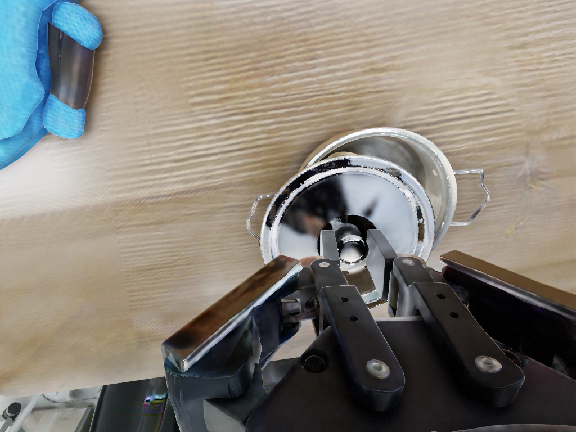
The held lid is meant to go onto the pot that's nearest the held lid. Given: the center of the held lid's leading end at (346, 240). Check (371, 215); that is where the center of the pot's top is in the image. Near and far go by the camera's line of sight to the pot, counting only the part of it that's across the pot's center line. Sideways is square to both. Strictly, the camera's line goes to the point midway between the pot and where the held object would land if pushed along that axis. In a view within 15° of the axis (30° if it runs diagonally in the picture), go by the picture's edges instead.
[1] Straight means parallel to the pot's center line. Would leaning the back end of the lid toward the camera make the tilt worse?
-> Yes

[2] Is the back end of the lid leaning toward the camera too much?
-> Yes

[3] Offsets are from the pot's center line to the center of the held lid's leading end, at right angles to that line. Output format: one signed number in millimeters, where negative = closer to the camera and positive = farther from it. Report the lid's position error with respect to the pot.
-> 2.9

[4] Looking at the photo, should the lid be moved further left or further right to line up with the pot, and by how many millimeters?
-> Further right, 19.0 mm

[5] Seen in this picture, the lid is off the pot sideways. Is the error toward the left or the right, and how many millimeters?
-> Toward the left, 19.0 mm

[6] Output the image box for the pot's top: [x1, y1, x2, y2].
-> [286, 127, 456, 282]

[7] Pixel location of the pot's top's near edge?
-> (332, 142)

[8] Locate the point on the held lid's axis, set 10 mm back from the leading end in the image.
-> (350, 248)

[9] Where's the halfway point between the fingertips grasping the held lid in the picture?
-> (349, 243)

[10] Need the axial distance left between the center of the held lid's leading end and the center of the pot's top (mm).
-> 6.1 mm

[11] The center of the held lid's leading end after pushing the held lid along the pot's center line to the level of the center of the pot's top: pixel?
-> (344, 234)
